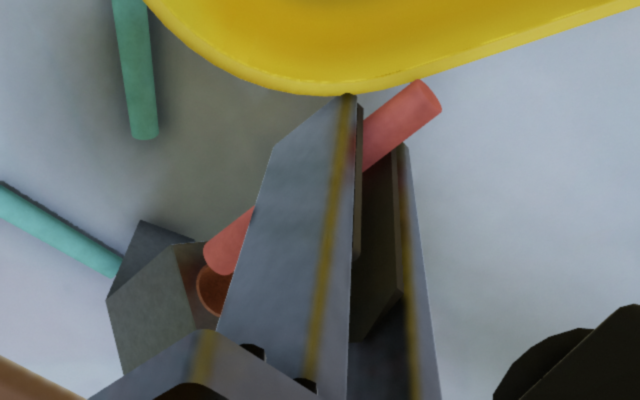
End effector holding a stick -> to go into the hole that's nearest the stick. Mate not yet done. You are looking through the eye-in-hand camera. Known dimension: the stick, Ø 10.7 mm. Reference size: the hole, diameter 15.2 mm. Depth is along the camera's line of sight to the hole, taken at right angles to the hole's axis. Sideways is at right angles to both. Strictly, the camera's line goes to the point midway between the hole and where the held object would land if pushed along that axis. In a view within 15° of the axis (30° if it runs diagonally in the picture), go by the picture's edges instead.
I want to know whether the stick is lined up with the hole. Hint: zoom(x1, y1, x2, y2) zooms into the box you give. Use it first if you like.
zoom(110, 180, 290, 360)
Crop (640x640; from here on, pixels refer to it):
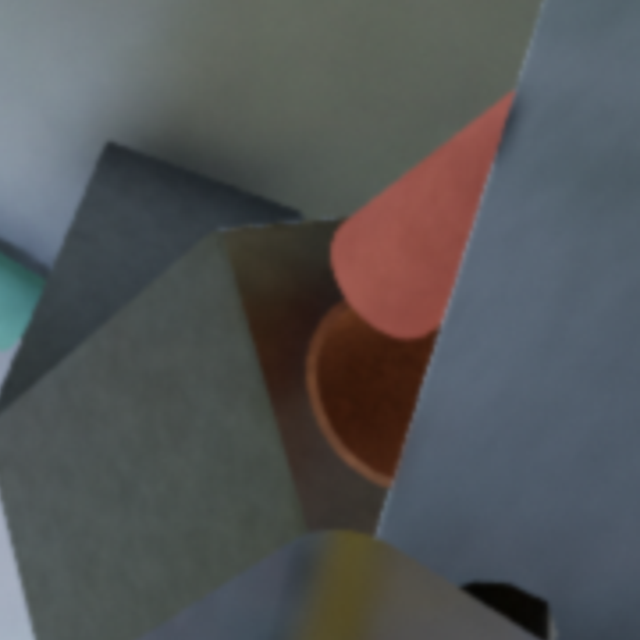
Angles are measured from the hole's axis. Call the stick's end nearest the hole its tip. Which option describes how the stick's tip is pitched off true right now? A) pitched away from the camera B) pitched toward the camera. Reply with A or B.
B
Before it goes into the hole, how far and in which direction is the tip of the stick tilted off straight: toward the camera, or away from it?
14° toward the camera
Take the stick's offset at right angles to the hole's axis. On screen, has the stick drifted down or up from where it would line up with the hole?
Up
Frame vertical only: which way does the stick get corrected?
Toward the bottom
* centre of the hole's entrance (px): x=402, y=389
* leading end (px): x=383, y=280
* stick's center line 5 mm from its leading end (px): x=425, y=247
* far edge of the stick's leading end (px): x=418, y=257
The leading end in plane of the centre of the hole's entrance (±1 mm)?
no
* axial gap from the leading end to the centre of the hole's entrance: 5.7 mm
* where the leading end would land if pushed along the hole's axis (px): x=346, y=307
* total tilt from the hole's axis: 14 deg
